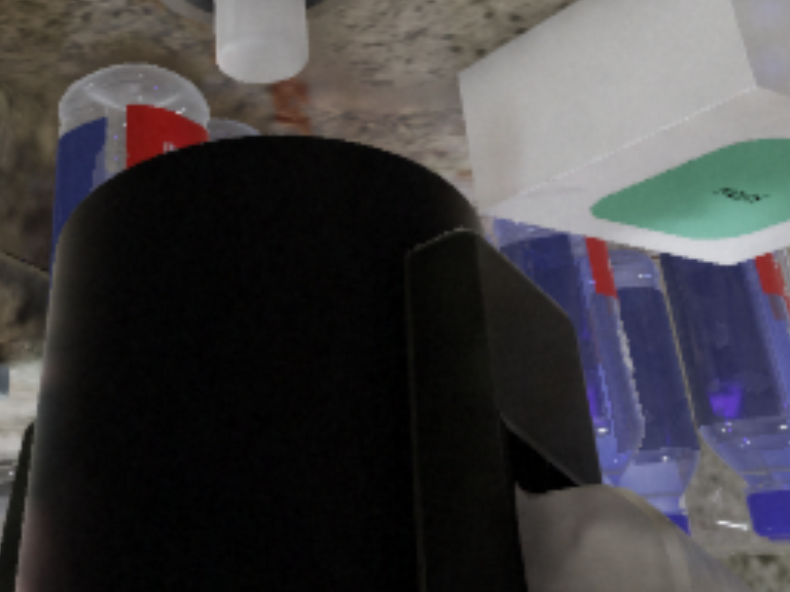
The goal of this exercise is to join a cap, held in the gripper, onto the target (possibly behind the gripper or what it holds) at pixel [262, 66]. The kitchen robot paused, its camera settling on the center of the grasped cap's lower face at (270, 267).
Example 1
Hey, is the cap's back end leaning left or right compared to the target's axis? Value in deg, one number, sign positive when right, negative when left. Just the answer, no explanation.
0
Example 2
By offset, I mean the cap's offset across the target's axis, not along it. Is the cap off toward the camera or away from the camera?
away from the camera
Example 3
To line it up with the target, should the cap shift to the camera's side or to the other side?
the camera's side
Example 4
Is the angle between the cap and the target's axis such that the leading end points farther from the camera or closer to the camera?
farther
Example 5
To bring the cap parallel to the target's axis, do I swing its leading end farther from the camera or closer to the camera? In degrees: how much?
closer, 15°
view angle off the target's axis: 62°
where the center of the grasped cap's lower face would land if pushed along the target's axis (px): (261, 78)
